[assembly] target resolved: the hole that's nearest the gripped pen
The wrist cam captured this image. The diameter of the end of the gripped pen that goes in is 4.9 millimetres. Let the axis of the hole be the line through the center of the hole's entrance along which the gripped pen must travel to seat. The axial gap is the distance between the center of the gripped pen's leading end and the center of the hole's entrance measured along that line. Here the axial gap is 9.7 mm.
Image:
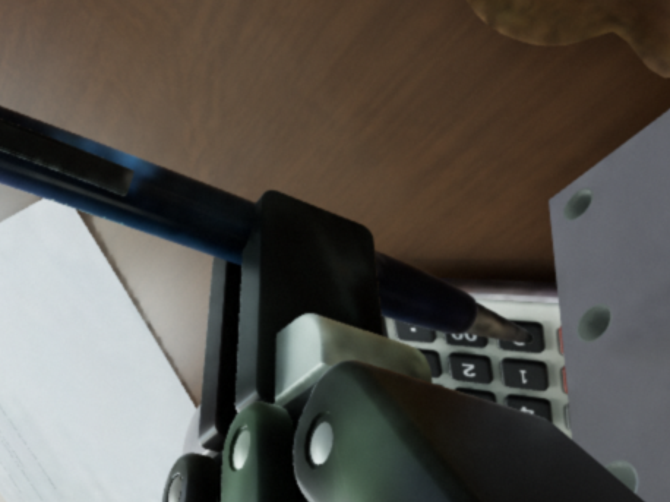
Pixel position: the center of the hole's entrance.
(593, 323)
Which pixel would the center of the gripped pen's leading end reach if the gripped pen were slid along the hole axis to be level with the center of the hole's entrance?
(568, 359)
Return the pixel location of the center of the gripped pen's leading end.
(531, 339)
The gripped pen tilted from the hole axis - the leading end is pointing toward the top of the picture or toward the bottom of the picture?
up
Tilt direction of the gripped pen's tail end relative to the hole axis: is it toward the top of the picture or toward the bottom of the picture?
down
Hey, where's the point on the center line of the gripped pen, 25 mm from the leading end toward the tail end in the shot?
(431, 303)
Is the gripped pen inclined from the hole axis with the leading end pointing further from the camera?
yes
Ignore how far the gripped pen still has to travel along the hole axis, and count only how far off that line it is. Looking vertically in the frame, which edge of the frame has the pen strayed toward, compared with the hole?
The bottom edge
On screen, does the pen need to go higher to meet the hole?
Yes
